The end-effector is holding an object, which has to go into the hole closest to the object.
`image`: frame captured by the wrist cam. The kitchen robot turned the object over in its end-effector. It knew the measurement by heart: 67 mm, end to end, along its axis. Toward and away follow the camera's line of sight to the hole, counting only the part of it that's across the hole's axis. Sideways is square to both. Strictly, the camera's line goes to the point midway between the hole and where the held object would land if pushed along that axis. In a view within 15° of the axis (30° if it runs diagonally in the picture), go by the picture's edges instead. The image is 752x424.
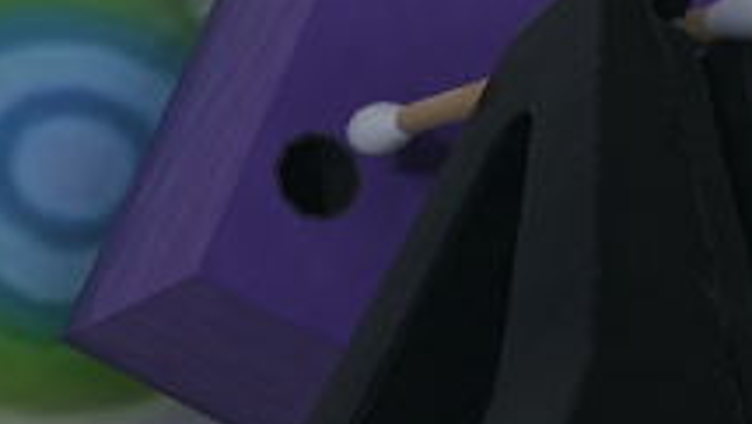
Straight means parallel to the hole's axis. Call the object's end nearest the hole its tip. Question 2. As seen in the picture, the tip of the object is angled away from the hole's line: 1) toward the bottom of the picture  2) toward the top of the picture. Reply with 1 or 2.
2
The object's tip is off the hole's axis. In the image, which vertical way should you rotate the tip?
Down
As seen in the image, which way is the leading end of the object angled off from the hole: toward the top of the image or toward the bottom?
top
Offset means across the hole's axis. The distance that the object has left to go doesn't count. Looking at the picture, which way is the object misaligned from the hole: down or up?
Up
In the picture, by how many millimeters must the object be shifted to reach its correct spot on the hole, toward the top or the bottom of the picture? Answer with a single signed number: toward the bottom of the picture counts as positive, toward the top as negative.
+1.2 mm
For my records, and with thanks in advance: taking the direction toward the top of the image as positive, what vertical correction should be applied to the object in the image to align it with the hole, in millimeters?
-1.2 mm
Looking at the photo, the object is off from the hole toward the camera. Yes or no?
No
